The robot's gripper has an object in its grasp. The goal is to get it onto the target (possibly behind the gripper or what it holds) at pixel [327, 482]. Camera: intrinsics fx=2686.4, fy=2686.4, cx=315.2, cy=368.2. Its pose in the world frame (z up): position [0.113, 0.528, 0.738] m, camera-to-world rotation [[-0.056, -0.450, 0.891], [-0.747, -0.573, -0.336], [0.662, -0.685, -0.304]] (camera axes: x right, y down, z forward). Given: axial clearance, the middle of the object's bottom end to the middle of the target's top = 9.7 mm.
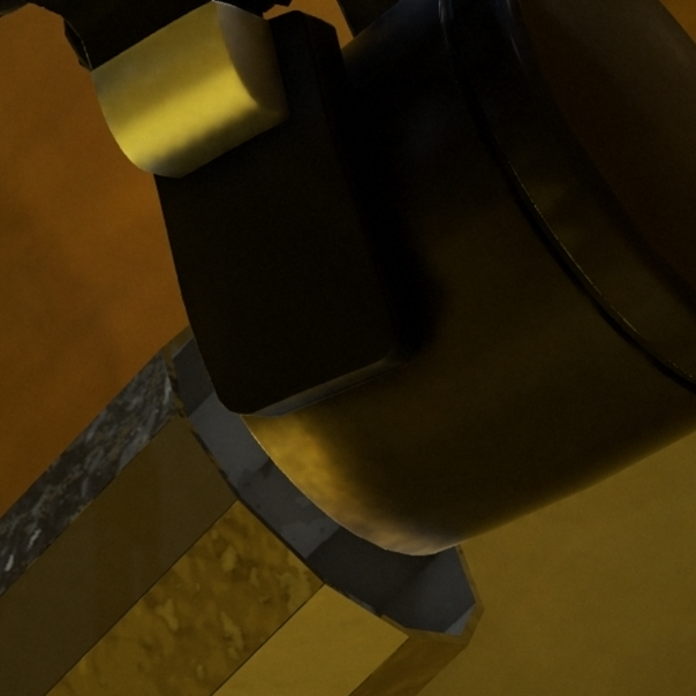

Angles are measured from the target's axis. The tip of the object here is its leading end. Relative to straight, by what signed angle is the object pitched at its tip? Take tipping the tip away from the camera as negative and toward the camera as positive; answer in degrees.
-9°
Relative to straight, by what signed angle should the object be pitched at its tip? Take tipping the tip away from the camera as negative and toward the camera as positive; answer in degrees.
+9°
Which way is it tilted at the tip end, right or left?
left
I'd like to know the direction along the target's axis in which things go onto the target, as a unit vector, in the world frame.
[0.00, 0.00, -1.00]
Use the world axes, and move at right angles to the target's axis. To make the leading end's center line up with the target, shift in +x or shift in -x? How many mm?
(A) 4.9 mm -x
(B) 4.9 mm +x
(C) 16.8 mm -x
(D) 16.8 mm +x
A
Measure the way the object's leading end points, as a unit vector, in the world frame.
[0.22, 0.13, -0.97]
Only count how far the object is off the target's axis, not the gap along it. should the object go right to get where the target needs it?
yes
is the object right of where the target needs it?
no
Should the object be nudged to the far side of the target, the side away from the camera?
No
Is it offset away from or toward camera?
Away
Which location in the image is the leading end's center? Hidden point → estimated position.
[325, 363]
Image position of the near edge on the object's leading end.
[243, 431]
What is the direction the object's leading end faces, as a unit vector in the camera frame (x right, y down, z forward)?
[-0.75, 0.49, 0.45]
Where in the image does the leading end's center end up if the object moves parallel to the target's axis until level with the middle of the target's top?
[270, 420]
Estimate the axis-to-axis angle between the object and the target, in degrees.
15
